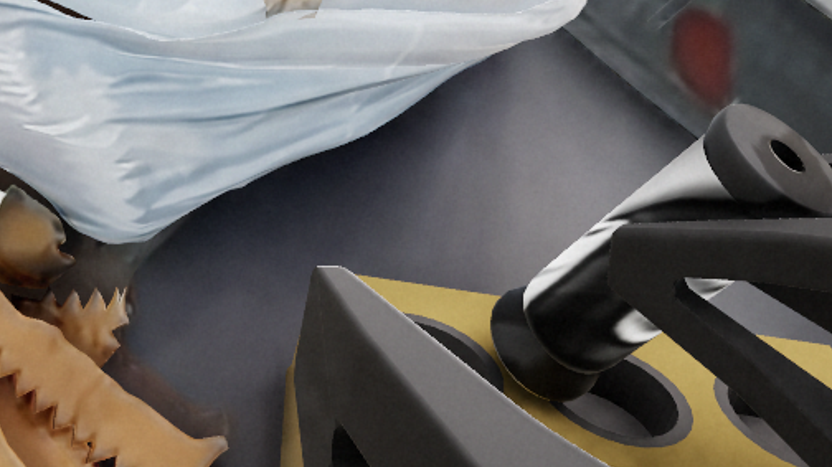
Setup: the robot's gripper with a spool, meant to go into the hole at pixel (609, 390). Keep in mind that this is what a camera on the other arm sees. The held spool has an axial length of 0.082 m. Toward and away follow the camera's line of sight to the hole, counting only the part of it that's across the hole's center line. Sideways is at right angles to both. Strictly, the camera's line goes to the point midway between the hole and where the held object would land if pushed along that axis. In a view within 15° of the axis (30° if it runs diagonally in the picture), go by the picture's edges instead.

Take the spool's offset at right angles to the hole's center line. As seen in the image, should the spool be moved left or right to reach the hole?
Right

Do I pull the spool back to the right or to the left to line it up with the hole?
right

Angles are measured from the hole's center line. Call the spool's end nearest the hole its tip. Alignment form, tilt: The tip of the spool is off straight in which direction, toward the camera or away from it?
The tip is off straight by 9° away from the camera.

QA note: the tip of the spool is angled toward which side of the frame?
Left

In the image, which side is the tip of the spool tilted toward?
Left
